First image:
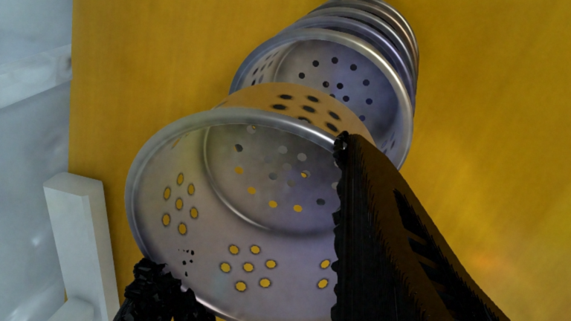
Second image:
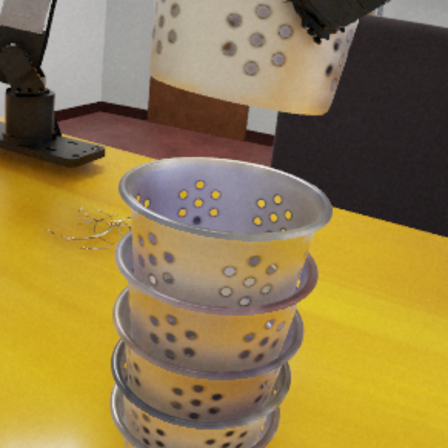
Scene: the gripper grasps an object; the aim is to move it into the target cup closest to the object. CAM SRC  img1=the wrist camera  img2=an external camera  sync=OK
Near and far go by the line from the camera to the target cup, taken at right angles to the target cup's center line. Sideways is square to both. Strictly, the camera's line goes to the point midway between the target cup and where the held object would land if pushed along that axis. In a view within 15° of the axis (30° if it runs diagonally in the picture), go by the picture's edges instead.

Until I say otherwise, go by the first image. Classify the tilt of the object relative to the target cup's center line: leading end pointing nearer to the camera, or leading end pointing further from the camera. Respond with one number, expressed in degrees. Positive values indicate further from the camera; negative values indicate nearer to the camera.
-3

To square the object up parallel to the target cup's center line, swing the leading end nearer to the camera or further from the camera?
further

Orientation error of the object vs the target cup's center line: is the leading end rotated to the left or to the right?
left

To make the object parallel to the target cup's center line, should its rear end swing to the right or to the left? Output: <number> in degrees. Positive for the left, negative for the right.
6

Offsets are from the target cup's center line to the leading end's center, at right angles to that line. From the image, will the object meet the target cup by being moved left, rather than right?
No

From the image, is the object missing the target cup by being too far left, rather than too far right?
Yes

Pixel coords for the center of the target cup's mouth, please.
(314, 126)

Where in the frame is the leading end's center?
(287, 166)

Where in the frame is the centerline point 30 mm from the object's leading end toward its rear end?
(263, 226)

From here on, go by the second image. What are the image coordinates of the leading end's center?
(238, 93)

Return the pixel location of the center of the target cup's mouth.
(227, 190)

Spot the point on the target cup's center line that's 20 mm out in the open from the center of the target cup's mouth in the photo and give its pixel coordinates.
(233, 133)

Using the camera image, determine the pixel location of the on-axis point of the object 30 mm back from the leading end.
(256, 3)

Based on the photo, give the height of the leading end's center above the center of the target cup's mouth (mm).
33.9 mm

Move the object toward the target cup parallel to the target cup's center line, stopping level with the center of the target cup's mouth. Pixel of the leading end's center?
(227, 191)

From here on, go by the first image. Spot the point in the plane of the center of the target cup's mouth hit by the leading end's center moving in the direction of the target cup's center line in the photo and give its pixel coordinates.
(311, 126)

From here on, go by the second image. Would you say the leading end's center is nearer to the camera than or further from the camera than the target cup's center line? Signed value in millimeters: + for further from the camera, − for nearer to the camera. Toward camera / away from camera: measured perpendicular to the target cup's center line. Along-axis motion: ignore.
-1.0

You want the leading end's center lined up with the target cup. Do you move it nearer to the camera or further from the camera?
further
